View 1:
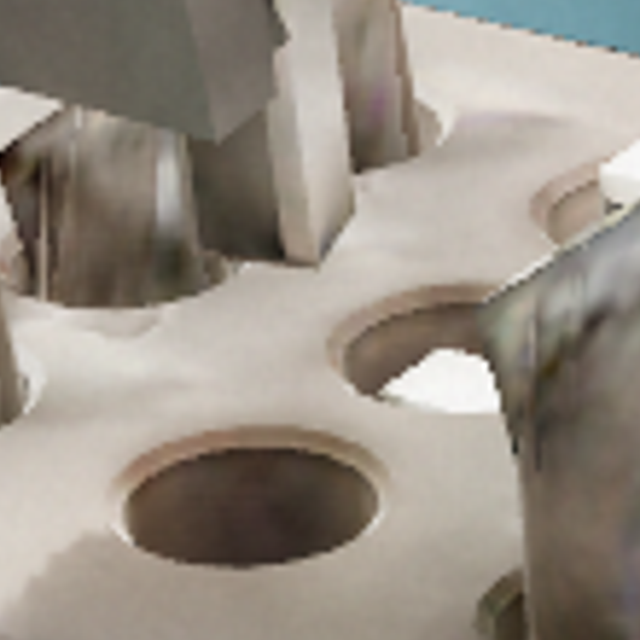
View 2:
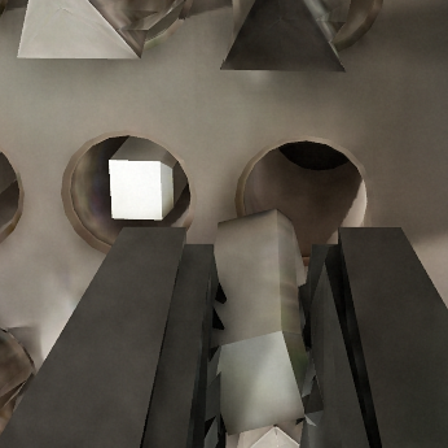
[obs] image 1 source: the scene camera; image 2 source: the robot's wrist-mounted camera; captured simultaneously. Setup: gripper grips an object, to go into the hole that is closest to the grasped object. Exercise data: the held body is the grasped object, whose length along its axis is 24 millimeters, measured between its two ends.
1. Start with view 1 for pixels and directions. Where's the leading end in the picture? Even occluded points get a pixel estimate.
(270, 239)
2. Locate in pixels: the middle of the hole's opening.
(248, 496)
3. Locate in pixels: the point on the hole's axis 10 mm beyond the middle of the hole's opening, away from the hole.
(231, 303)
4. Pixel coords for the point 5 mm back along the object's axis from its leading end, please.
(257, 146)
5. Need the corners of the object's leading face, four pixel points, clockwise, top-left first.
(231, 197), (356, 212), (309, 282), (183, 267)
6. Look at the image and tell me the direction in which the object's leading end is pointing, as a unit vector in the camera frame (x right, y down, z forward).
[0.21, 0.86, 0.46]
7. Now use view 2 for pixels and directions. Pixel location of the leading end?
(262, 246)
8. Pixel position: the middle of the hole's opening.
(304, 202)
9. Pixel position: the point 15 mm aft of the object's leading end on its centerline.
(262, 322)
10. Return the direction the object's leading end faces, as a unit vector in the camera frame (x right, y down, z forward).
[-0.02, -0.29, 0.96]
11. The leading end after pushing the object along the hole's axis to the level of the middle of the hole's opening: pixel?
(275, 198)
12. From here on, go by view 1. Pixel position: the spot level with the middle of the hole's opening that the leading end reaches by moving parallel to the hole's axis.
(290, 472)
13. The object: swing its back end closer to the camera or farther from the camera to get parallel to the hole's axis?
Farther
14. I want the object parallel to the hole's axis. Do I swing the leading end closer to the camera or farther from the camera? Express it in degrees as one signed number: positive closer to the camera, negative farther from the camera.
6
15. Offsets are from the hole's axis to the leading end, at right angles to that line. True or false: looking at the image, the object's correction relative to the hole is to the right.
False
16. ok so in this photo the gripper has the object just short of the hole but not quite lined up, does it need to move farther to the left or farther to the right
farther to the left
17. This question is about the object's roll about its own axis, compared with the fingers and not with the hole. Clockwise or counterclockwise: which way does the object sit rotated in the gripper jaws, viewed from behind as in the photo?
Counterclockwise
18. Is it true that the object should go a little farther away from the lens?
No
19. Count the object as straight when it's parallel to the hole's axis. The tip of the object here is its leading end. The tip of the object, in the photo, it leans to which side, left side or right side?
right
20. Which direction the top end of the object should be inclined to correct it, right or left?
It should be inclined to the right.
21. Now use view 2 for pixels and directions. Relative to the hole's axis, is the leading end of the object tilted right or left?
Left
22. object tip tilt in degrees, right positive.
-5
